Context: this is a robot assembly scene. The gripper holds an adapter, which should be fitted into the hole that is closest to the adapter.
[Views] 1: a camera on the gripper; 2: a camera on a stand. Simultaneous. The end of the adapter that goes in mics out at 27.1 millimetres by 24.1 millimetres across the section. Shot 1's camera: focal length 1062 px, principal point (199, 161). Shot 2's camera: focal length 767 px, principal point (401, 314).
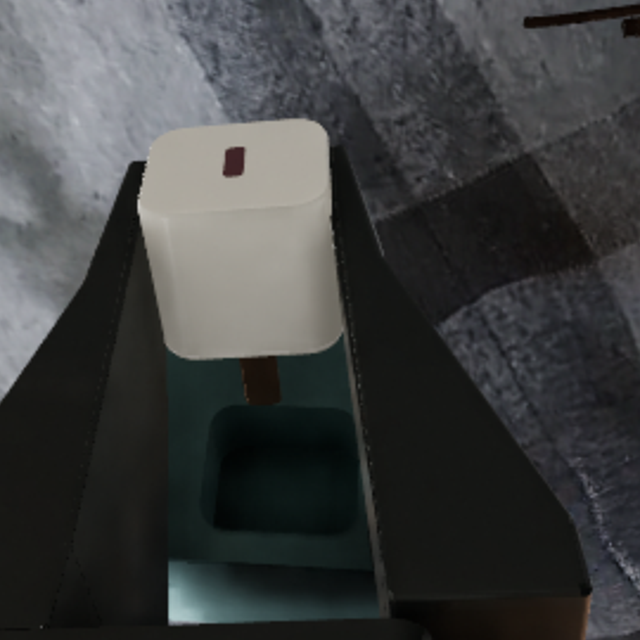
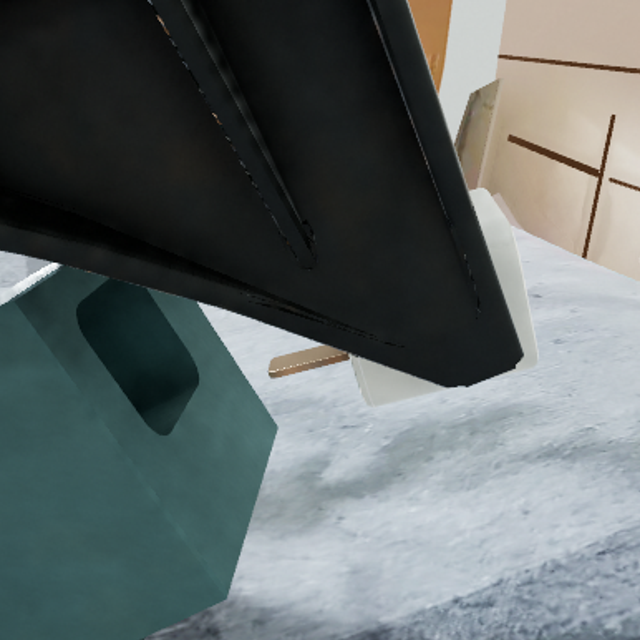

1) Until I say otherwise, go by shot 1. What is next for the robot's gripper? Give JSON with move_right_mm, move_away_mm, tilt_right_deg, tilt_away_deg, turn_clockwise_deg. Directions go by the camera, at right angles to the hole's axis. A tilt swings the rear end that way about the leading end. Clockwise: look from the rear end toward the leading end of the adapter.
{"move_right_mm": 0.0, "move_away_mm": -8.1, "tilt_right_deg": -1, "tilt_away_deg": -14, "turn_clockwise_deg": 4}

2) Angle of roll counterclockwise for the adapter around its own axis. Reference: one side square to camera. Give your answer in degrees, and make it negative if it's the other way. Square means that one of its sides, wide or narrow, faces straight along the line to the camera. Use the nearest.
-7
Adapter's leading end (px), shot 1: (265, 376)
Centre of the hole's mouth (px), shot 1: (280, 466)
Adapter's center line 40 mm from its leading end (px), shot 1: (238, 187)
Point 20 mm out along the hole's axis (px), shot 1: (270, 408)
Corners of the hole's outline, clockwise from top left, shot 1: (212, 403), (360, 408), (357, 537), (196, 528)
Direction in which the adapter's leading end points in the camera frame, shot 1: [0.14, 0.85, 0.51]
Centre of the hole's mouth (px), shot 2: (144, 347)
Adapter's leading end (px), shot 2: (258, 337)
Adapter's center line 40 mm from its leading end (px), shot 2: (484, 279)
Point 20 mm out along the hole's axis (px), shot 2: (244, 294)
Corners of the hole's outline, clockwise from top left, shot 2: (66, 313), (128, 262), (204, 374), (162, 447)
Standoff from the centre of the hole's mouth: 17 mm
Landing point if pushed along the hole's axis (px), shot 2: (173, 381)
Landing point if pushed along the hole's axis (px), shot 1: (274, 427)
